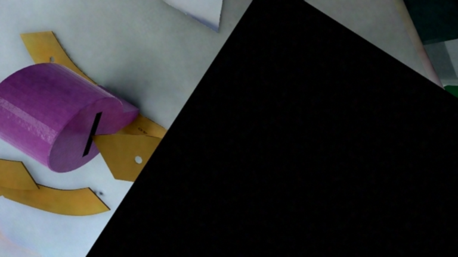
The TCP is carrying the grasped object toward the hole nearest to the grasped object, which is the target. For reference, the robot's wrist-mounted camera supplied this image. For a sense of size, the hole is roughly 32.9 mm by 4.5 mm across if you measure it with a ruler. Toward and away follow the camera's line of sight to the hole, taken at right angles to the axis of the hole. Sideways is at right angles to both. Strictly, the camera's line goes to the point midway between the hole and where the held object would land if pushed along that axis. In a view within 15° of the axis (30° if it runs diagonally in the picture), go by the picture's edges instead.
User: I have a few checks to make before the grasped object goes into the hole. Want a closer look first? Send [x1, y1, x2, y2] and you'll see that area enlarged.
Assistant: [60, 80, 160, 180]
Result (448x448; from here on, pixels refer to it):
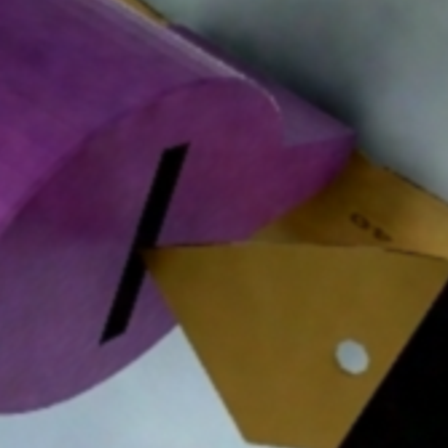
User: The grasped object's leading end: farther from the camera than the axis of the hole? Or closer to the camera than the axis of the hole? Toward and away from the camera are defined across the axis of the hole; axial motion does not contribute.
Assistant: closer
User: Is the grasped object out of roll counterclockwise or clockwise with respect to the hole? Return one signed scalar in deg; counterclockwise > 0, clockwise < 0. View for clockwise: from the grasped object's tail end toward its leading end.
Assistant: -8.2
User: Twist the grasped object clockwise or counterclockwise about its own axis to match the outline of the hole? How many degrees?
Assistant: counterclockwise, 8.2 deg
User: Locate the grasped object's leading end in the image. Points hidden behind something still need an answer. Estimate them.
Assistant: [140, 247]
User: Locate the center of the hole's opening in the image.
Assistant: [143, 247]
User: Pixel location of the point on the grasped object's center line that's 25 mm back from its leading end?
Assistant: [305, 352]
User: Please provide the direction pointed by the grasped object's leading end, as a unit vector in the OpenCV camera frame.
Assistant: [-0.84, -0.54, -0.01]
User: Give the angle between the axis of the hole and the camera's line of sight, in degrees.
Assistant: 63.7 deg
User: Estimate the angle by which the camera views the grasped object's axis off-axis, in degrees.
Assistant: 64.5 deg
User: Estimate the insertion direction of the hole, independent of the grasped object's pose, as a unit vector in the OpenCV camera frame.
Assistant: [-0.85, -0.53, 0.00]
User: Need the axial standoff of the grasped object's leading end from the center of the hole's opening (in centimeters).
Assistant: 0.2 cm
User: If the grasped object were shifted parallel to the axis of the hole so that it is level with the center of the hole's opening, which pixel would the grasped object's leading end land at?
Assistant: [129, 240]
